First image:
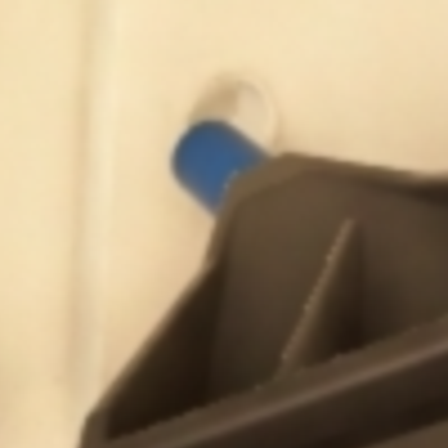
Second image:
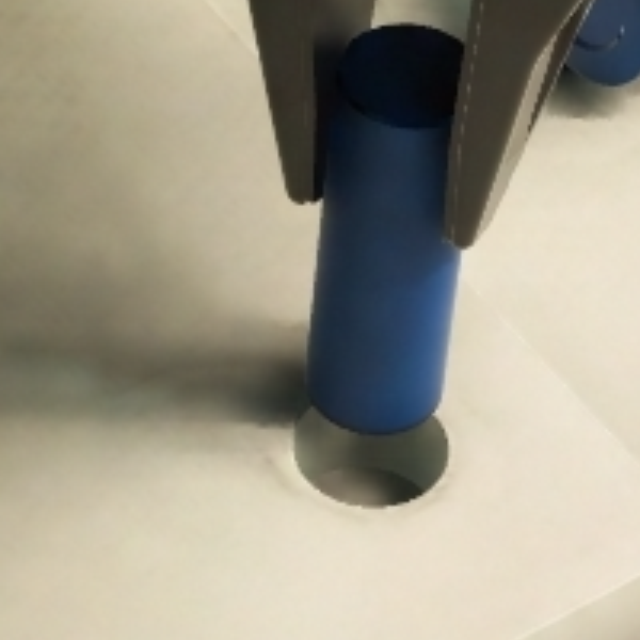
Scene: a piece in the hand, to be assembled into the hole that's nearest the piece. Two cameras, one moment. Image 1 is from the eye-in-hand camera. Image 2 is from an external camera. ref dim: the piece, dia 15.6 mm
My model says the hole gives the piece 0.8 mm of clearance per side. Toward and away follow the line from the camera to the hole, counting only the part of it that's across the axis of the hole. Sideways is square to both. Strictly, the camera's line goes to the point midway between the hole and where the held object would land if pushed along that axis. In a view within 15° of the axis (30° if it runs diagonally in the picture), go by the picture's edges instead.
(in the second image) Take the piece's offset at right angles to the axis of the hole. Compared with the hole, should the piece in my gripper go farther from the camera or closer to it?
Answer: It should go closer to the camera.
